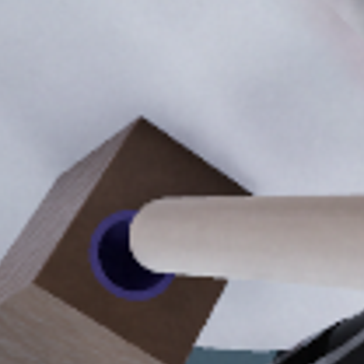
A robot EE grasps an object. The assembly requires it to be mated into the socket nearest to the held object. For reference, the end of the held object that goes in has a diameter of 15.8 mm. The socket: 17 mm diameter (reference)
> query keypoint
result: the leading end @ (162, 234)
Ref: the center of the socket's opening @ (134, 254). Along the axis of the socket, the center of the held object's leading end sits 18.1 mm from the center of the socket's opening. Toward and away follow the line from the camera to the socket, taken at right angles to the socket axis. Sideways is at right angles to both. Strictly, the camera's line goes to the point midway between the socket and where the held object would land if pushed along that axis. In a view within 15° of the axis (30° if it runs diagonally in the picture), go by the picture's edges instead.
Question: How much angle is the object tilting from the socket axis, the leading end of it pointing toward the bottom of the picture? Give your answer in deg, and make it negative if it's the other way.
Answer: -12.1
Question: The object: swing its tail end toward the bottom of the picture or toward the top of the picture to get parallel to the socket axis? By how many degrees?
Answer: 12.1° up
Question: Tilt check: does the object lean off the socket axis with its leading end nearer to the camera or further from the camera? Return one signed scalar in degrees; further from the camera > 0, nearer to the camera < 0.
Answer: +14.2
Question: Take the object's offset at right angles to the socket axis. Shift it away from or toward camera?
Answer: Away
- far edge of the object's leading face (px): (193, 217)
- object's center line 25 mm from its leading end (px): (208, 236)
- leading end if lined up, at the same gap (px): (173, 231)
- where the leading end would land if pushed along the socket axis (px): (124, 258)
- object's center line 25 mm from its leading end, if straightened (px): (220, 199)
